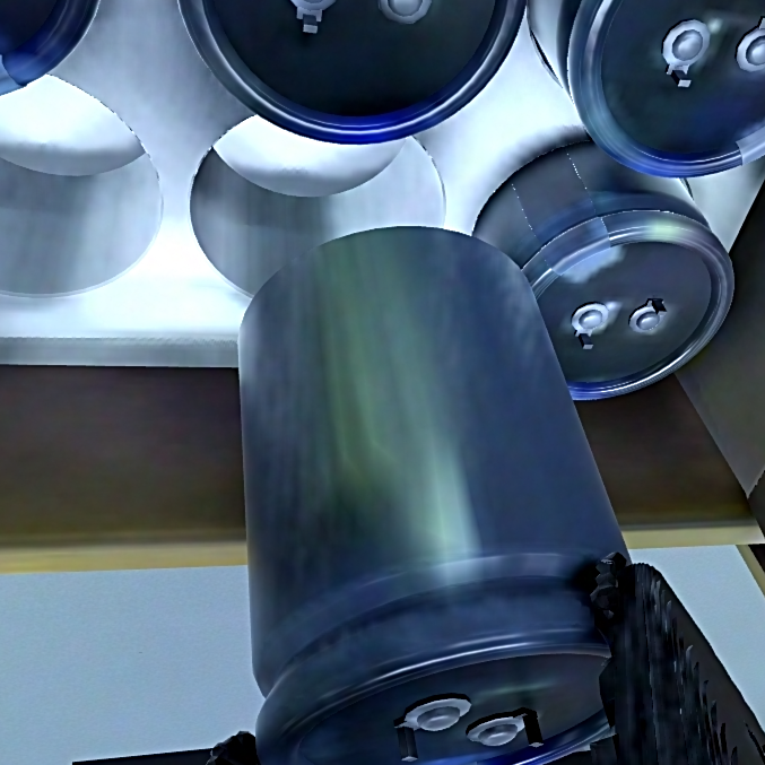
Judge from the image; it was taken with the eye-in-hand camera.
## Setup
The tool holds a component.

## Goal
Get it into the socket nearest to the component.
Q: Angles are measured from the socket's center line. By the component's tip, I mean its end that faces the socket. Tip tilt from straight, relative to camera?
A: 3.4° toward the camera.
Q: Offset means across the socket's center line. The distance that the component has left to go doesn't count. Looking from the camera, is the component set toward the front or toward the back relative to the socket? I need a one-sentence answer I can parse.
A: It is set toward the front.
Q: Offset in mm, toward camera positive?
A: 3.9 mm
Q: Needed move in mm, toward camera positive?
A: -3.9 mm
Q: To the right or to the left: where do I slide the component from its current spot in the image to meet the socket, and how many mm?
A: To the left, 7.5 mm
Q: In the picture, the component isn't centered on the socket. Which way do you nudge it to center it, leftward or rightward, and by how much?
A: Leftward, 7.5 mm
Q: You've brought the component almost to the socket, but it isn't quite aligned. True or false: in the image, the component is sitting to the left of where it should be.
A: False
